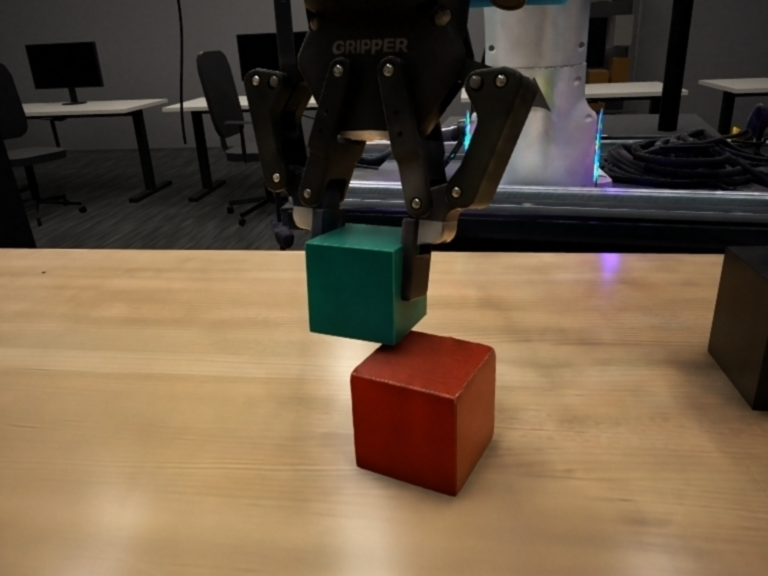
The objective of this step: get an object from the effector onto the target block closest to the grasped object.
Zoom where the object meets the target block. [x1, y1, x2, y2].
[250, 140, 590, 480]
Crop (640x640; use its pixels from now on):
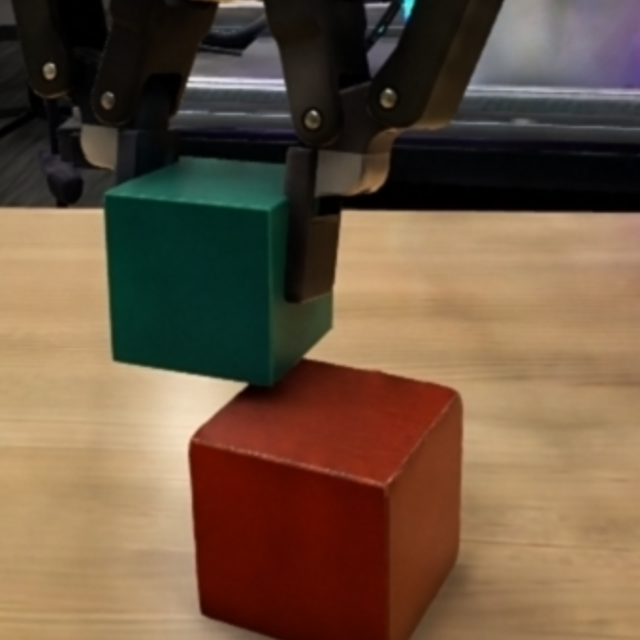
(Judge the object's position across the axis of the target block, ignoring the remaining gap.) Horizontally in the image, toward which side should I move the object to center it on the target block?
The right.
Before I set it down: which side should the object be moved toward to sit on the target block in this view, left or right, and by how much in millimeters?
Right, 25.4 millimeters
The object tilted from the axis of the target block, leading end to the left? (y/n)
yes
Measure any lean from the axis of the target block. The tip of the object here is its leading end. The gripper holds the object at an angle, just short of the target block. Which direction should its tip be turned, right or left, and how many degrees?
Right, 2 degrees
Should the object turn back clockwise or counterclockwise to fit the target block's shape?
clockwise
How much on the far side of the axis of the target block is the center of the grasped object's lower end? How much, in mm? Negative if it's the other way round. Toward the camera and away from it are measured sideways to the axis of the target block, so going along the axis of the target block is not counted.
32.5
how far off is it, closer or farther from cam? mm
farther, 32.5 mm
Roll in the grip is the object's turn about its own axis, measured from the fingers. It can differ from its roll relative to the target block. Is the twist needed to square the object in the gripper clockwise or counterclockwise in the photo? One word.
clockwise
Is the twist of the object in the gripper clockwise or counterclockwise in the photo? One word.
counterclockwise
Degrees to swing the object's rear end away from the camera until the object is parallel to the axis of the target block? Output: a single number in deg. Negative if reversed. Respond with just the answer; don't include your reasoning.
-4
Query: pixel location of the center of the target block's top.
(329, 411)
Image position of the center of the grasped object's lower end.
(226, 345)
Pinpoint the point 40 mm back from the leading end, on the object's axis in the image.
(224, 197)
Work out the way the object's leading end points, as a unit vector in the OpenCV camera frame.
[0.01, 0.95, 0.31]
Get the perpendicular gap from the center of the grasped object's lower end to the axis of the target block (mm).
41.2 mm
